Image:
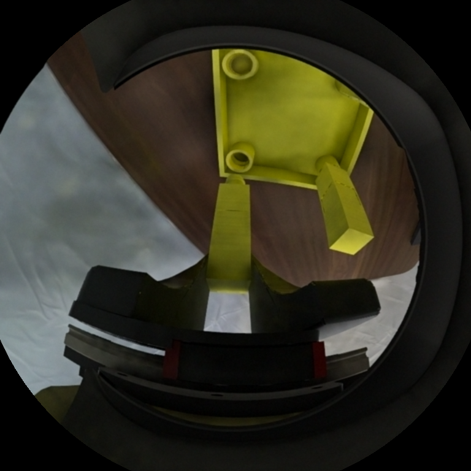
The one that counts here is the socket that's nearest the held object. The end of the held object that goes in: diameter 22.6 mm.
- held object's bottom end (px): (234, 180)
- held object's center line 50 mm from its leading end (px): (232, 212)
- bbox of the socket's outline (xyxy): [228, 152, 249, 170]
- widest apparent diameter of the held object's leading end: 18 px
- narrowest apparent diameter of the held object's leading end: 14 px
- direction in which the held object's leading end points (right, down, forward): [0.04, -0.81, 0.58]
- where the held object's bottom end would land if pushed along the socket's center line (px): (237, 171)
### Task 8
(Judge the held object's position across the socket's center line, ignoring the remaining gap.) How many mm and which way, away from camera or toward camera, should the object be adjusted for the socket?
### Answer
15 mm toward the camera.
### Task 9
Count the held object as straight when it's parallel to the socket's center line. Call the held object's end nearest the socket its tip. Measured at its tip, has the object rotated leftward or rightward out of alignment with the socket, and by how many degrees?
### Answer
Leftward, 8°
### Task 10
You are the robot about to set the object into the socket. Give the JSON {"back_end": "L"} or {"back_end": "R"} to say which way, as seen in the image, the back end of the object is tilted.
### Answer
{"back_end": "R"}
